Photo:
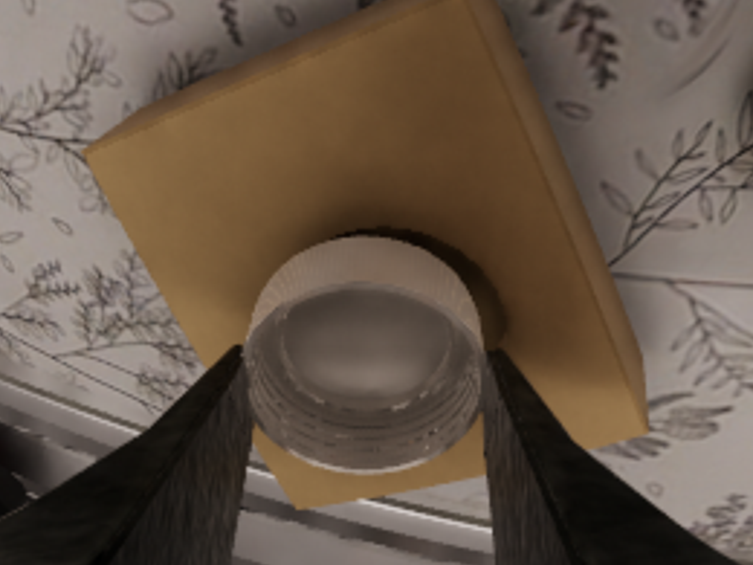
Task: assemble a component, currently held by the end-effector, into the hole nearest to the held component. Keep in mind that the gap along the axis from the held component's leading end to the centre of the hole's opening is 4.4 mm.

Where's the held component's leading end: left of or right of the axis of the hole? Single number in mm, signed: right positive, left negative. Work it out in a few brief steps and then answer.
Leading end at (366, 329), hole at (393, 327)
Gap along the axis ≈ 4.4 mm
Pushed straight in, it lands at (371, 316)
Its miss has a component of 24.6 px left
Scale that way ≈ 5.49 px/mm
Offset = 24.6 / 5.49 = 4.5 mm
Final answer: -4.5

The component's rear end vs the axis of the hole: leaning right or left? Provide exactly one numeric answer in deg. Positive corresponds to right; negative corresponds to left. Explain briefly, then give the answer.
Leading end at (366, 329)
10 mm back along its center line: (364, 363)
If it were straight, that would be at (352, 361)
The difference has a component of 11.1 px right
At about 5.96 px/mm, that's 11.1 / 5.96 = 1.9 mm
Its rear end leans asin(1.9 / 10) = 11° that way, so its leading end points left
Final answer: +11
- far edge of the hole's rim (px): (362, 406)
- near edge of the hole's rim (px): (429, 235)
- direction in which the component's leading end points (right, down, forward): [0.06, -0.30, 0.95]
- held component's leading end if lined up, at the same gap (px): (388, 340)
